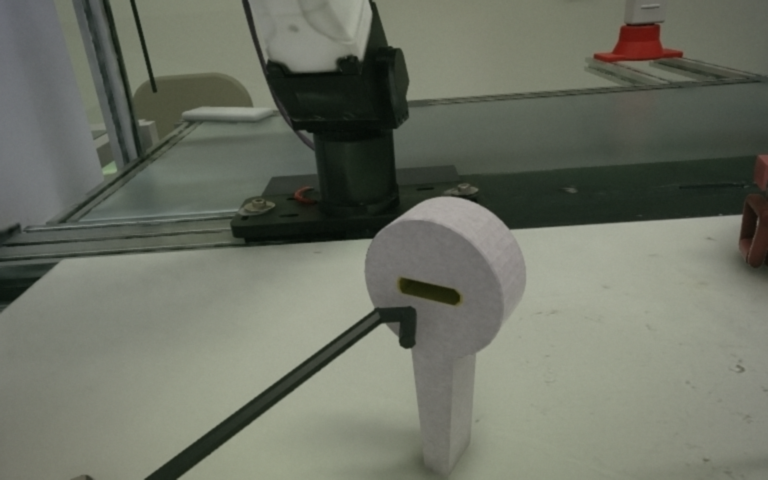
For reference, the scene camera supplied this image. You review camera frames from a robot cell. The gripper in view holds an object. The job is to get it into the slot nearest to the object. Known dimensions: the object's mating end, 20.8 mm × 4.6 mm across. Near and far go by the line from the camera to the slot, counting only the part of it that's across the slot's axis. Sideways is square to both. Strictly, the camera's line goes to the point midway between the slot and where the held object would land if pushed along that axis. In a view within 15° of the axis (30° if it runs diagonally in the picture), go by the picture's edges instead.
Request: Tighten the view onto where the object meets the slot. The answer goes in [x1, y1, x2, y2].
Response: [220, 160, 540, 480]
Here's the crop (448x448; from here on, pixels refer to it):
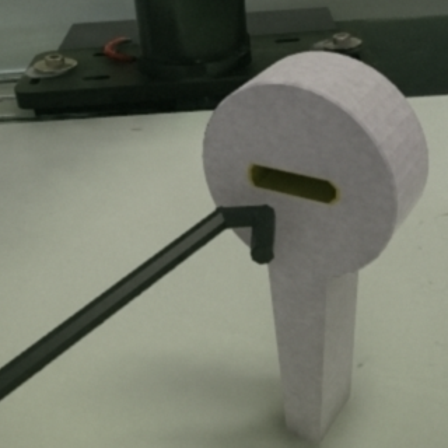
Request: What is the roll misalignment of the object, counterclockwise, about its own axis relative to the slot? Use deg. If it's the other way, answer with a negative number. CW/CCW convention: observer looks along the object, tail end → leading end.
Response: +5
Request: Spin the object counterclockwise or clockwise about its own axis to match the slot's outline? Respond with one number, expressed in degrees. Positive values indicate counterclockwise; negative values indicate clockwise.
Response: -5
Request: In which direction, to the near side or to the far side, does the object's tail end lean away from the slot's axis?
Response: far side
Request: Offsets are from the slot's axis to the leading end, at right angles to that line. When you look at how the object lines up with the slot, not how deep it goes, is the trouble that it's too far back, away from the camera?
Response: No
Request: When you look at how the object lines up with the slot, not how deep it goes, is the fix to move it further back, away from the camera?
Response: Yes
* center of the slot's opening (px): (292, 184)
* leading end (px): (271, 210)
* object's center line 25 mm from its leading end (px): (186, 276)
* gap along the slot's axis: 15.3 mm
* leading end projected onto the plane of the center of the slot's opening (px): (303, 178)
